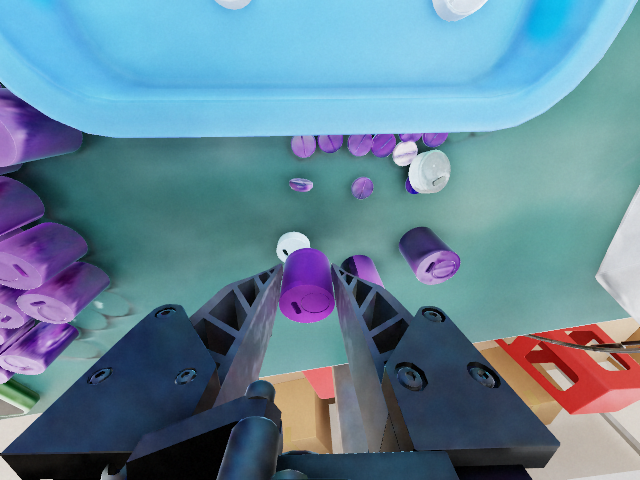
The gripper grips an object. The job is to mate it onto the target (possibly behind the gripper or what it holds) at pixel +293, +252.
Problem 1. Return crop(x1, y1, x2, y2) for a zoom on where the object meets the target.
crop(220, 210, 350, 340)
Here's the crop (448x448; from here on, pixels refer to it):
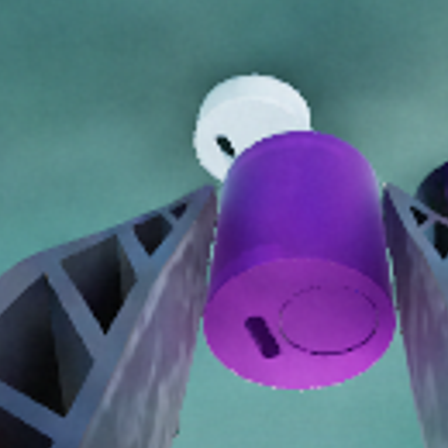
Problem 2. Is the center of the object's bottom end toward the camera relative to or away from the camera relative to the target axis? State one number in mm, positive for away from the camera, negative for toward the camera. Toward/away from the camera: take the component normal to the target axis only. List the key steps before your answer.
Leading end at [300, 193], target at [253, 144]
Gap along the axis ≈ 18.1 mm
Pushed straight on, it lands at [299, 134]
Its miss has a component of 11.0 px toward the camera
Scale that way ≈ 4.14 px/mm
Offset = 11.0 / 4.14 = 2.7 mm
Answer: -2.7
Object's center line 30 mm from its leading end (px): [300, 328]
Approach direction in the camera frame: [-0.06, -0.54, 0.84]
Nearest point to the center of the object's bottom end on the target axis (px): [249, 204]
